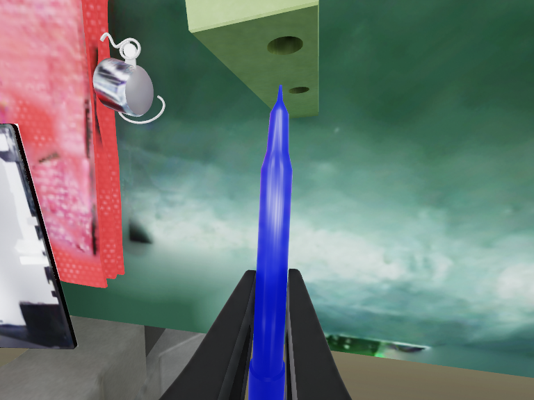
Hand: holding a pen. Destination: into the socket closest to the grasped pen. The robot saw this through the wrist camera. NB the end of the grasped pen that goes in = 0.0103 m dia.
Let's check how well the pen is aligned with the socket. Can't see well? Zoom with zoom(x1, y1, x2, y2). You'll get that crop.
zoom(190, 0, 450, 260)
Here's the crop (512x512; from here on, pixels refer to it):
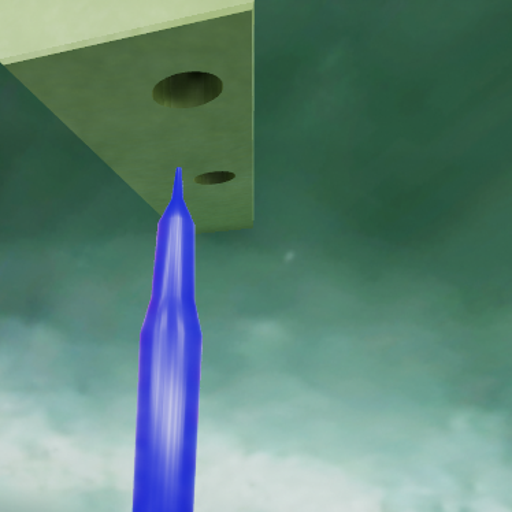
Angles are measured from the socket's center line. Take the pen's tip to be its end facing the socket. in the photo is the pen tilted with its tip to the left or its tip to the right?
right
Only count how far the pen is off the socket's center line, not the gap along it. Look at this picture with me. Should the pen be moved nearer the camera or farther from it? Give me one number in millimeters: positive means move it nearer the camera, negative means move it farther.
-4.9 mm
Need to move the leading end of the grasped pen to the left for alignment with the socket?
no
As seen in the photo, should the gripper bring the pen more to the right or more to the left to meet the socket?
It should bring it more to the right.
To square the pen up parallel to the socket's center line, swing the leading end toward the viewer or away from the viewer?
toward
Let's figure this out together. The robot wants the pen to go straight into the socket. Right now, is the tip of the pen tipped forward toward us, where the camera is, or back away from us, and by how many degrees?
Back away from us, 9.3 degrees.
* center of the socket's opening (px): (187, 91)
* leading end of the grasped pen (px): (178, 168)
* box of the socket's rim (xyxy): [151, 71, 223, 108]
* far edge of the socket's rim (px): (187, 108)
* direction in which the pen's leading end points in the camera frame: [0.05, -1.00, -0.04]
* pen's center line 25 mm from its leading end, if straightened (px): (185, 324)
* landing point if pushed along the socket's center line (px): (174, 76)
